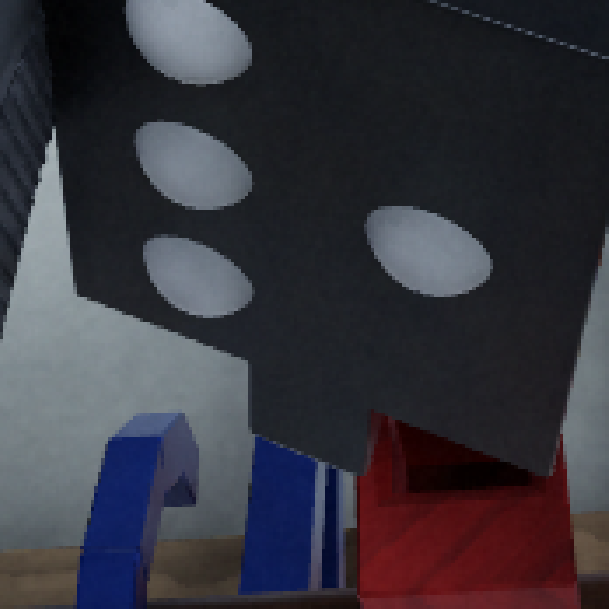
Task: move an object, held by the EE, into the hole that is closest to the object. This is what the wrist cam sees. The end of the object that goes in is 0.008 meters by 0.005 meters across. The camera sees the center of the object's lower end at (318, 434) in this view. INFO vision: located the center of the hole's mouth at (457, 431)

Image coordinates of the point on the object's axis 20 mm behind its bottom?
(324, 286)
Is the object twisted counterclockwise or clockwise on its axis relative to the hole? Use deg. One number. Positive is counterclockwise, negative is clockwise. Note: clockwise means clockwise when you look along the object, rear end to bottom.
-20
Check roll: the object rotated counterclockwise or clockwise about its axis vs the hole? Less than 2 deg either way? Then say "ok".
clockwise
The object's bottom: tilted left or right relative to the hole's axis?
left
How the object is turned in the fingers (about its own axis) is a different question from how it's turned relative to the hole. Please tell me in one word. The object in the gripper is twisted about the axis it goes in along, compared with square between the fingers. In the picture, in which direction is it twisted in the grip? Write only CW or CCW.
CW
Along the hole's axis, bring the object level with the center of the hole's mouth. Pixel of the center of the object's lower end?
(326, 459)
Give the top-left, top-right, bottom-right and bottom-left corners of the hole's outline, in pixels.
(381, 379), (527, 369), (537, 487), (384, 496)
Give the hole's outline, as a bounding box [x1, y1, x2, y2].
[381, 369, 537, 496]
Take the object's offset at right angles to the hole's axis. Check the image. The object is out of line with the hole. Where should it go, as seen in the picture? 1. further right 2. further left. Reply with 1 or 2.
1
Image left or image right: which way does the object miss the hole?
Image left
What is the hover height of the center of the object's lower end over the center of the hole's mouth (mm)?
4.2 mm
